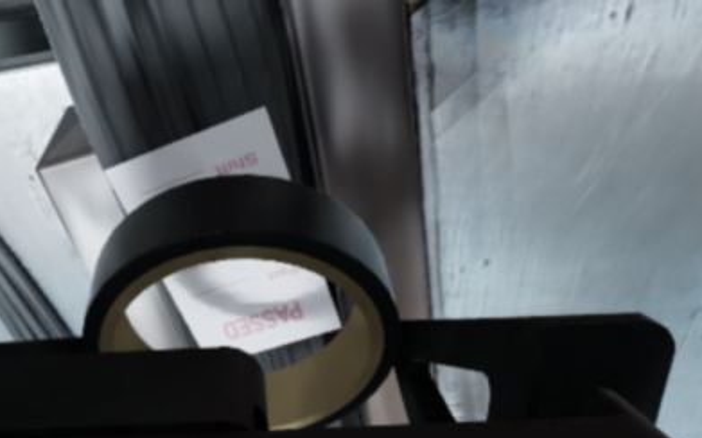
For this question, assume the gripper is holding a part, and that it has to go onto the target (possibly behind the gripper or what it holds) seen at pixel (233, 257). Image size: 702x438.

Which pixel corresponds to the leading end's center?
[239, 301]
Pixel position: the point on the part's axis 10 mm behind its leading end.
[240, 325]
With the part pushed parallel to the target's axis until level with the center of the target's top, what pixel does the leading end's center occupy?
[239, 230]
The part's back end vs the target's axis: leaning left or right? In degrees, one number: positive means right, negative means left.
1.3
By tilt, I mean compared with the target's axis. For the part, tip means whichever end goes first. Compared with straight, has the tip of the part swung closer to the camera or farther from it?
closer
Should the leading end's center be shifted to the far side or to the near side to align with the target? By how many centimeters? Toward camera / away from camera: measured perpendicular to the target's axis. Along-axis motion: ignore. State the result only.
Far side, 1.06 cm
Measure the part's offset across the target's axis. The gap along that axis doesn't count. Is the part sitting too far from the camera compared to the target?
No
